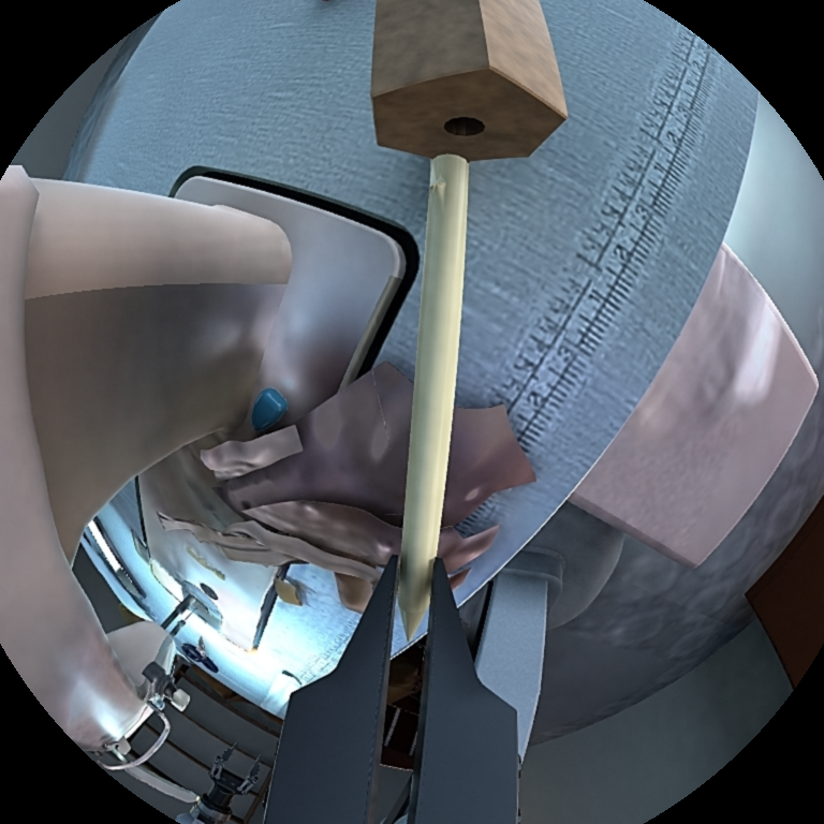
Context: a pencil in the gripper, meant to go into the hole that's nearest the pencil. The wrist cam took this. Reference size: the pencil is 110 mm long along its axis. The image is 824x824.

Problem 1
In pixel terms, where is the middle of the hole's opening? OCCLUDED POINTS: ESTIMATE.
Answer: (464, 126)

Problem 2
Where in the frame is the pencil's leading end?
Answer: (449, 164)

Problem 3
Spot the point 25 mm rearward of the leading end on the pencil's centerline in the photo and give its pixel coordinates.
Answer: (443, 274)

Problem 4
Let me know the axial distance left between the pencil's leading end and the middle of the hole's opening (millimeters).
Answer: 11.1

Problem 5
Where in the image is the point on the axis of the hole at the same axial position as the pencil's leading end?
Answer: (466, 168)

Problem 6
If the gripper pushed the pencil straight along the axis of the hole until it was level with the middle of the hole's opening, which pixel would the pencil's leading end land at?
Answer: (448, 122)

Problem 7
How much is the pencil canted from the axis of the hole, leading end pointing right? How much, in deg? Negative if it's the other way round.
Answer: +3

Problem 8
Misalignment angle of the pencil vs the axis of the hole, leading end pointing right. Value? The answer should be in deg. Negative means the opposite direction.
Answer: +3

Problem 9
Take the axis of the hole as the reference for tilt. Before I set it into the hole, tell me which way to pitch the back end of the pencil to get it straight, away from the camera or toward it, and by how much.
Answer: Away from the camera by 10°

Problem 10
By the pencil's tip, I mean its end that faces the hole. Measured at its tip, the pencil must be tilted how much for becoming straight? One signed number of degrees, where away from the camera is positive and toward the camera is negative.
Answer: -10°

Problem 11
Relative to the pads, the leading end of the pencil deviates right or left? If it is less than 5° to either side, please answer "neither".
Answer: neither

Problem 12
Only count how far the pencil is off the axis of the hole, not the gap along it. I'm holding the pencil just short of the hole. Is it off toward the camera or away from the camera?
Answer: It's off toward the camera.
